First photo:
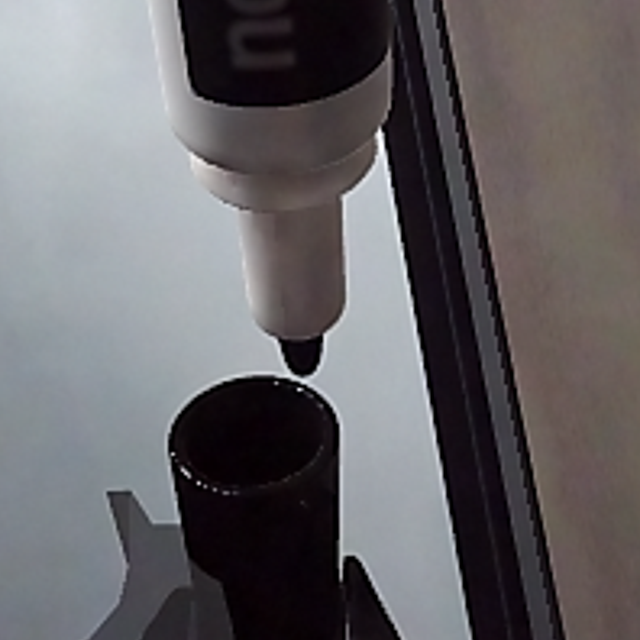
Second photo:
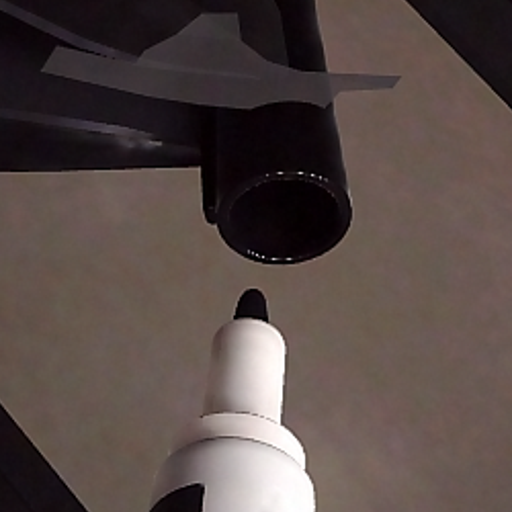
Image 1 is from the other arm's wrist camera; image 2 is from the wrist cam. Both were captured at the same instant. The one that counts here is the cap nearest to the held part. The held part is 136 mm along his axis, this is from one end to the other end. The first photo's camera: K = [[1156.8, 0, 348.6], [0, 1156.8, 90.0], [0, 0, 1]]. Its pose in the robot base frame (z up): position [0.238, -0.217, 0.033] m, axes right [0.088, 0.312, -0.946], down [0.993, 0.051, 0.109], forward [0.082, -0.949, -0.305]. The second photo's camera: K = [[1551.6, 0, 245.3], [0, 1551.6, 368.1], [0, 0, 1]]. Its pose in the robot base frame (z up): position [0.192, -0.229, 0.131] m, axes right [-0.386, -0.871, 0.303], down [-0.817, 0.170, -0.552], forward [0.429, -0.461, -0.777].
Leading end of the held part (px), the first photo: (303, 371)
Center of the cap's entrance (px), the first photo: (253, 431)
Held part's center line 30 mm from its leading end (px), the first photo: (276, 62)
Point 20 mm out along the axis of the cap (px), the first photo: (238, 229)
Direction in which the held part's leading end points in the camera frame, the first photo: [0.04, 0.81, 0.59]
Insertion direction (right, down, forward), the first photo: [0.02, 0.89, 0.45]
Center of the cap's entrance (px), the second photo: (284, 220)
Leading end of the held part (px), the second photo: (253, 292)
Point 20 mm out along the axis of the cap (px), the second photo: (297, 371)
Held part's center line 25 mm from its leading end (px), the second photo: (234, 476)
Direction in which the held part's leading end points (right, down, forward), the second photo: [0.07, -0.71, 0.70]
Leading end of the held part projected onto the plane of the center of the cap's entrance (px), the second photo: (250, 240)
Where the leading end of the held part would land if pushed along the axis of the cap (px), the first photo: (307, 440)

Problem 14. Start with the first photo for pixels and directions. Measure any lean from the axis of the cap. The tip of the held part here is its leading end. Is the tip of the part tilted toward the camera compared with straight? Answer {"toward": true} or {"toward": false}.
{"toward": false}

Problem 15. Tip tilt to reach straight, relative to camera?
9° toward the camera.

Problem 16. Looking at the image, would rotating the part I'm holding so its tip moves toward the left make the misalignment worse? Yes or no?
No

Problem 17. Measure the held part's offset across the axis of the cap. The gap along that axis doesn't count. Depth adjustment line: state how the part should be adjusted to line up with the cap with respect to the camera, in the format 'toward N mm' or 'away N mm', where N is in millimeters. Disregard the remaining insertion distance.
away 1.6 mm

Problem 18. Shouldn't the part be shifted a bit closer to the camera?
No

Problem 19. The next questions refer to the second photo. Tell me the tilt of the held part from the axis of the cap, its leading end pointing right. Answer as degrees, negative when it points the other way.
7

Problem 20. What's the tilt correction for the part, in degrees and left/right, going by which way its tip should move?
7° left
